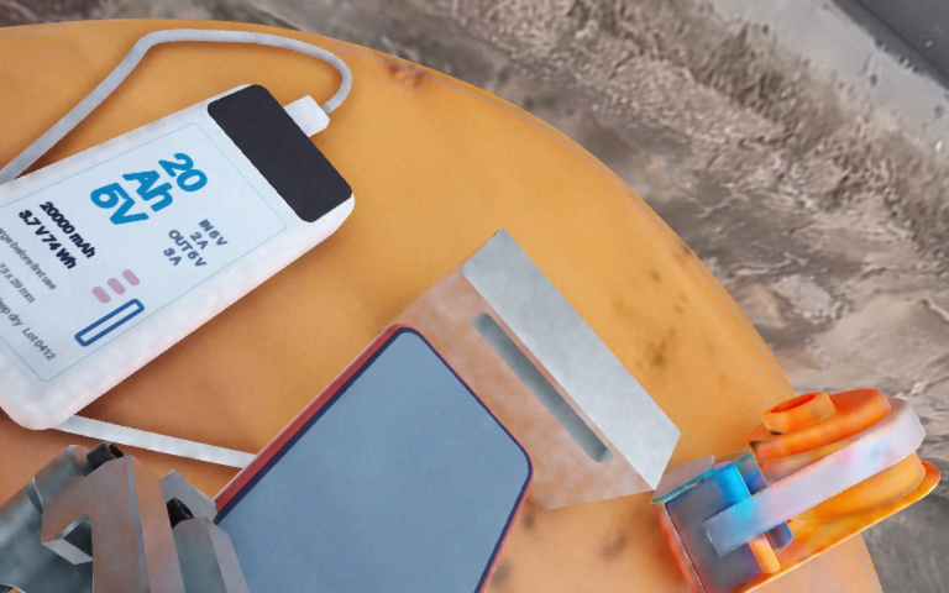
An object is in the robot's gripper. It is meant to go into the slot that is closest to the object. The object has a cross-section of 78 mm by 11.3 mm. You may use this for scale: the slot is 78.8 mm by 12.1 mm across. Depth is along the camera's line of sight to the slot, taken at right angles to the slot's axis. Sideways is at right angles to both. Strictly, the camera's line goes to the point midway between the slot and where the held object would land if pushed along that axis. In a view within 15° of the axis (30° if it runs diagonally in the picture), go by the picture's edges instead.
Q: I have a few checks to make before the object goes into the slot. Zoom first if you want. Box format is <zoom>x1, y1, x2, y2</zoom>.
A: <zoom>150, 53, 690, 593</zoom>
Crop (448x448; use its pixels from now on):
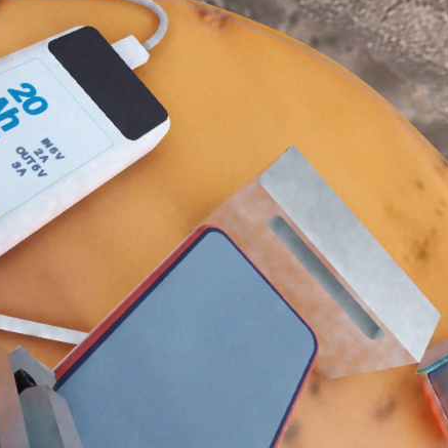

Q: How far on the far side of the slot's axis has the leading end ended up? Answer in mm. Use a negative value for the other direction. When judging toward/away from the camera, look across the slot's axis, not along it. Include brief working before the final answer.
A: Leading end at (263, 283), slot at (326, 279)
Gap along the axis ≈ 23.8 mm
Pushed straight in, it lands at (289, 250)
Its miss has a component of 0.2 px towards the camera
Scale that way ≈ 1.28 px/mm
Offset = 0.2 / 1.28 = 0.2 mm
Answer: -0.2

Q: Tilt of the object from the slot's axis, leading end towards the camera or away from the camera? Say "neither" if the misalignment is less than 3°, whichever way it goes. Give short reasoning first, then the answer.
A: If it were straight, the object would be seen about 57° from end-on
It's seen about 43° from end-on
Its rear end leans 57 - 43 = 14° towards the camera, so its leading end points away from the camera
Answer: away
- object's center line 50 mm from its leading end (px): (211, 359)
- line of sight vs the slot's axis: 52°
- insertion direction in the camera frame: [0.52, -0.55, 0.65]
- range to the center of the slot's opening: 25.4 cm
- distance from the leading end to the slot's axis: 21.9 mm
